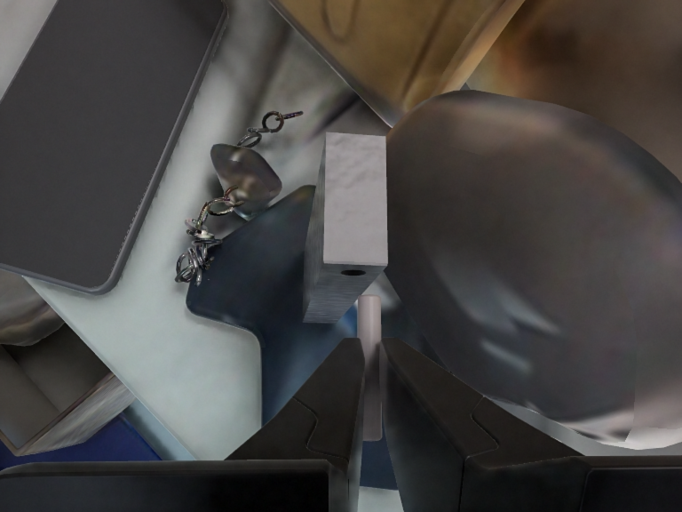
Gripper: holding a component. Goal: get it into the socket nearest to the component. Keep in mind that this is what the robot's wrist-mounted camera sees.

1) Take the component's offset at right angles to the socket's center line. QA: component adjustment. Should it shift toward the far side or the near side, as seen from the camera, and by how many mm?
Near side, 2.2 mm
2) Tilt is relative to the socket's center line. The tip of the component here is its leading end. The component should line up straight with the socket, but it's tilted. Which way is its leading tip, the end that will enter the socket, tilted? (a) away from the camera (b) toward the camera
b
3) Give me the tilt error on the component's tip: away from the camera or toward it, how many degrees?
Toward the camera, 4°
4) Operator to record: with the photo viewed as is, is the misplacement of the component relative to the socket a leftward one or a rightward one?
Rightward
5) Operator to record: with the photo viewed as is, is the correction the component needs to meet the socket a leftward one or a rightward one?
Leftward
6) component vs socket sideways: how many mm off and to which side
3.8 mm, right
